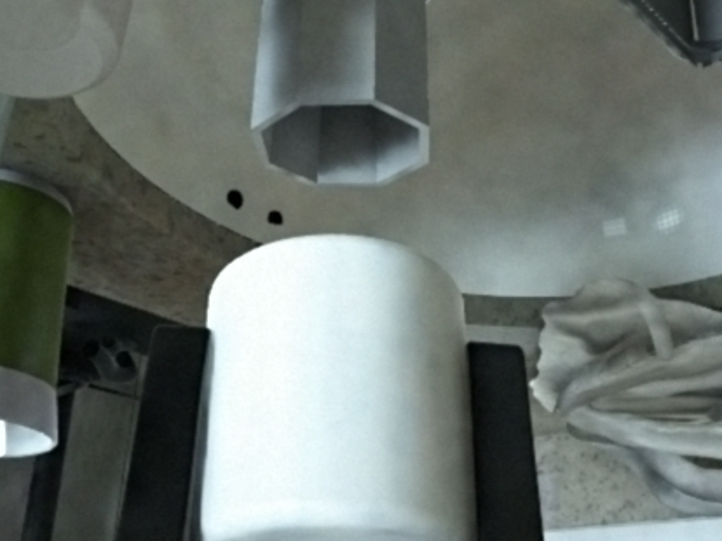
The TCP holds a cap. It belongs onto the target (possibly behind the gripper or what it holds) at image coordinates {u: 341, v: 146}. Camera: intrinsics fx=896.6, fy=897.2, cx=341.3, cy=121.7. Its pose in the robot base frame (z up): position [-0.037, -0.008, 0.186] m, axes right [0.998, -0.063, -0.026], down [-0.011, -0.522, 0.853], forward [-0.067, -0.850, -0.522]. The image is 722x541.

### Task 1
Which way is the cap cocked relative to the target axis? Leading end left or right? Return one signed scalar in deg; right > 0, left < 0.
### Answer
0

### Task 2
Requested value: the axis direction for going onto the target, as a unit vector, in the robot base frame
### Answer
[0.00, 0.00, -1.00]

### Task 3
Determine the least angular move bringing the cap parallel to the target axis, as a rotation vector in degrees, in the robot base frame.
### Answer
[7, -1, 0]

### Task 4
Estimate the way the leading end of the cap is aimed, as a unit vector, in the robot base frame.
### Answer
[-0.02, -0.13, -0.99]

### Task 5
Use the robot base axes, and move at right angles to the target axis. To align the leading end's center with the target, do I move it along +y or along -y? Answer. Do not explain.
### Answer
-y

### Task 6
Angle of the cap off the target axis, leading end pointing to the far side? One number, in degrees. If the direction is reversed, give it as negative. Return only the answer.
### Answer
+8

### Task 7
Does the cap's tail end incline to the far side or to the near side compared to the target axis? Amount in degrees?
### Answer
near side, 8 deg

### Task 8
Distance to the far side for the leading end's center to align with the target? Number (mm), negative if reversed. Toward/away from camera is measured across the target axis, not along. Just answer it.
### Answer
+3

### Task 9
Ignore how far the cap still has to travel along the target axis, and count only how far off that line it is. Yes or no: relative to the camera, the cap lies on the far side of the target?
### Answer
No
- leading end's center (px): (336, 294)
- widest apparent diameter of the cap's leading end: 248 px
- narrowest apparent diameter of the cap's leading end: 119 px
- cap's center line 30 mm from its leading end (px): (331, 525)
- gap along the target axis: 25 mm
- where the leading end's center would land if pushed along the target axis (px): (341, 136)
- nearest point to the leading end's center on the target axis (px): (337, 302)
